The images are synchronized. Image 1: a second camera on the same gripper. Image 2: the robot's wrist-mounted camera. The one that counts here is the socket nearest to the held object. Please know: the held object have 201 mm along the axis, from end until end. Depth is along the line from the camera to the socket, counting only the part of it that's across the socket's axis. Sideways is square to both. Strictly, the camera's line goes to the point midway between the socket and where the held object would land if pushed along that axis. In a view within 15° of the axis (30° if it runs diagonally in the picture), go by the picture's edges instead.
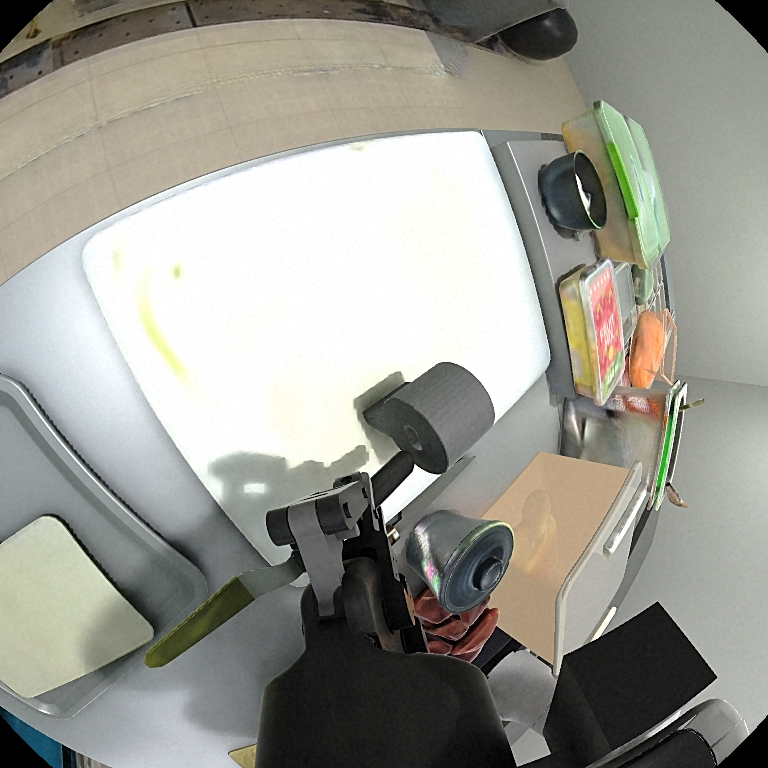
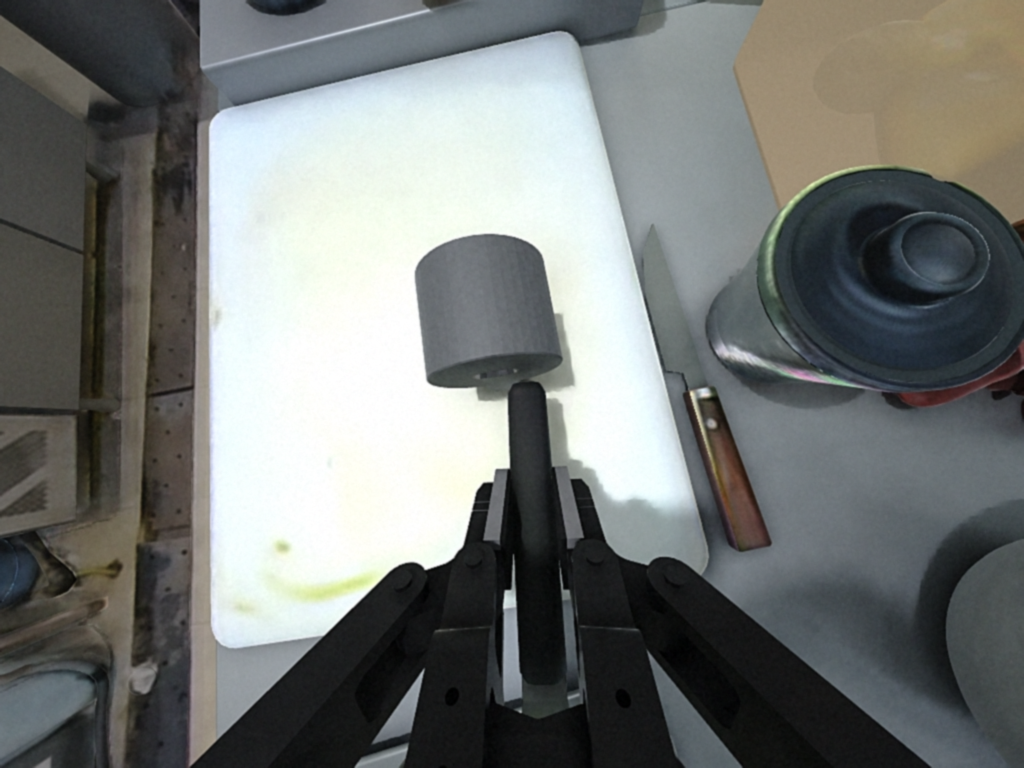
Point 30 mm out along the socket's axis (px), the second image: (506, 440)
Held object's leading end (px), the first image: (409, 457)
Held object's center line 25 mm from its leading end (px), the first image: (387, 479)
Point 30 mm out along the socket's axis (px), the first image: (378, 465)
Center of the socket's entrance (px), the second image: (496, 373)
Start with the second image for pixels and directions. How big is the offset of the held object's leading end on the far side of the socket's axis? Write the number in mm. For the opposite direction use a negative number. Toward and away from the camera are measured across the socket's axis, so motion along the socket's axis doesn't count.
2
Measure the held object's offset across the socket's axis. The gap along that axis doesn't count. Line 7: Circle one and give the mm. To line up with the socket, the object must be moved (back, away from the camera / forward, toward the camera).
Forward, toward the camera, 2 mm
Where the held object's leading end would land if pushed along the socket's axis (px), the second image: (523, 370)
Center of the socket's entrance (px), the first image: (413, 438)
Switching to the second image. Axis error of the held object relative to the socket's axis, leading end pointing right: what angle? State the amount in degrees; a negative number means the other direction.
6
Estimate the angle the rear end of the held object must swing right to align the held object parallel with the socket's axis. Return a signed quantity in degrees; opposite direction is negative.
6
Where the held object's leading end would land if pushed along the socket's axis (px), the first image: (416, 451)
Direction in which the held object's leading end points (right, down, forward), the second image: [-0.04, -0.91, 0.40]
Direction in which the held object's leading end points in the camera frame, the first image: [0.60, -0.43, 0.67]
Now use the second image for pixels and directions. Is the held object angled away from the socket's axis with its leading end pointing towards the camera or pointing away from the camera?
Away
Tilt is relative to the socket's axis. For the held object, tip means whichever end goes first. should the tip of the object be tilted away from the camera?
no
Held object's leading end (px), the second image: (525, 383)
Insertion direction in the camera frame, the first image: [0.74, -0.50, 0.44]
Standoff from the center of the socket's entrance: 6 mm
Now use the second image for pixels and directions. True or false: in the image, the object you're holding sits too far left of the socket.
False
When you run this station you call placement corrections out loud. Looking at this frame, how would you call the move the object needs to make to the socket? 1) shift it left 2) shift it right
1
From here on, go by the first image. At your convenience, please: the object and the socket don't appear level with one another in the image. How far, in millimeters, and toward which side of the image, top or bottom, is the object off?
Toward the bottom, 8 mm
